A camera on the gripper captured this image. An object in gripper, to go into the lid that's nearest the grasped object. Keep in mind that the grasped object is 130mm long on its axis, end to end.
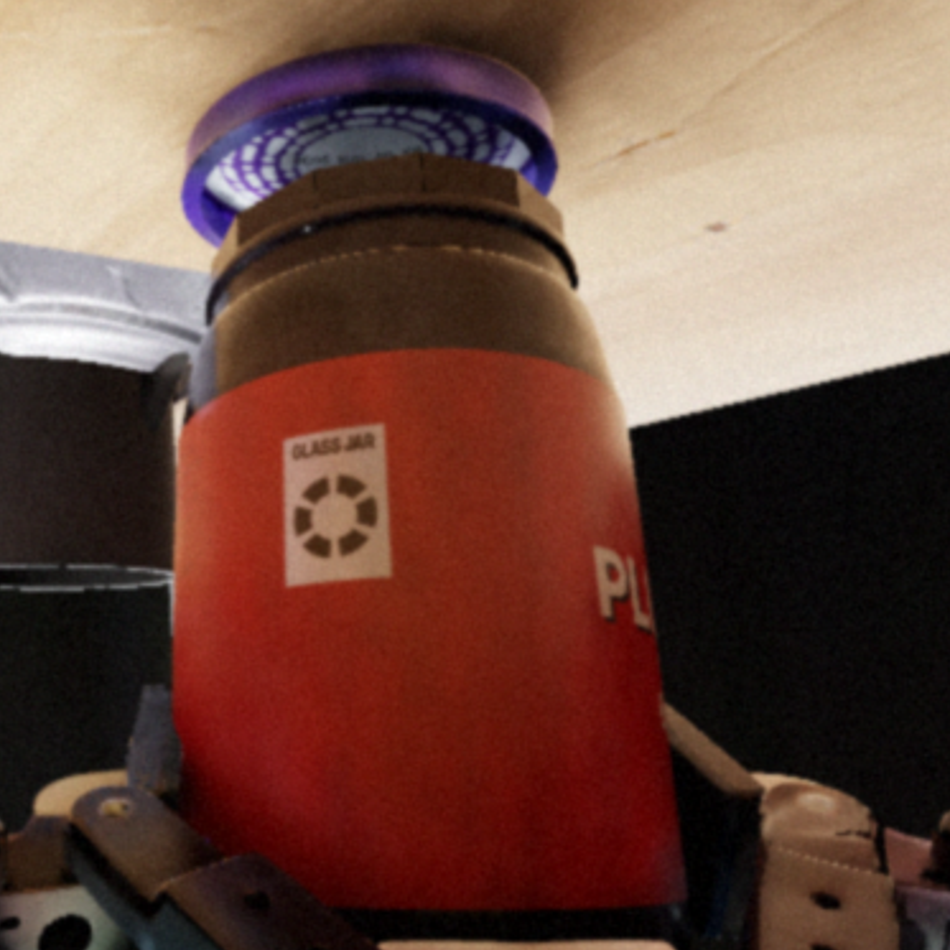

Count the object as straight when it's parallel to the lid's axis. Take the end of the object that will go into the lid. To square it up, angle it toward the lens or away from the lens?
Toward the lens
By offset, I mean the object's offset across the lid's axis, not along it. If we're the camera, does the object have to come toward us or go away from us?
away from us
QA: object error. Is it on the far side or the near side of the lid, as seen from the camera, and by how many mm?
Near side, 5.3 mm
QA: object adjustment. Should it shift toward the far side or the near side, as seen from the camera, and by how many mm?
Far side, 5.3 mm
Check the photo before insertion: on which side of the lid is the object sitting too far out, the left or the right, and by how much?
The right, 2.9 mm
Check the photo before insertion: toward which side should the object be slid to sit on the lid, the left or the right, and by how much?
The left, 2.9 mm
